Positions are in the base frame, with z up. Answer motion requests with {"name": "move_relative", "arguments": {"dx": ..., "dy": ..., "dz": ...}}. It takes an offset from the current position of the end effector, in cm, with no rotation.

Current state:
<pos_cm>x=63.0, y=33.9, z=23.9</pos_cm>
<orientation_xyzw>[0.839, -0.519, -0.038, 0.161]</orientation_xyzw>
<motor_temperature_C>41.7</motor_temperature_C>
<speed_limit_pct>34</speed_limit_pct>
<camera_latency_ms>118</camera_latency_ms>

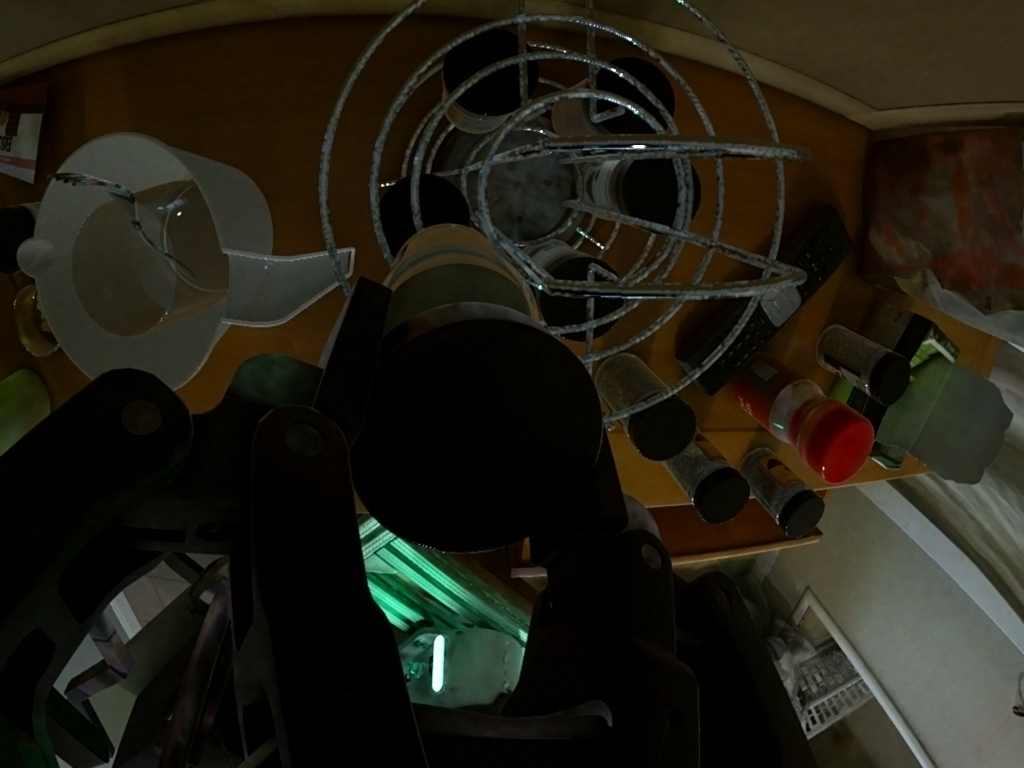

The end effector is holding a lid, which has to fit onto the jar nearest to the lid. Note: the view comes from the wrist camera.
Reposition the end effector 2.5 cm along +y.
{"name": "move_relative", "arguments": {"dx": 0.0, "dy": 2.5, "dz": 0.0}}
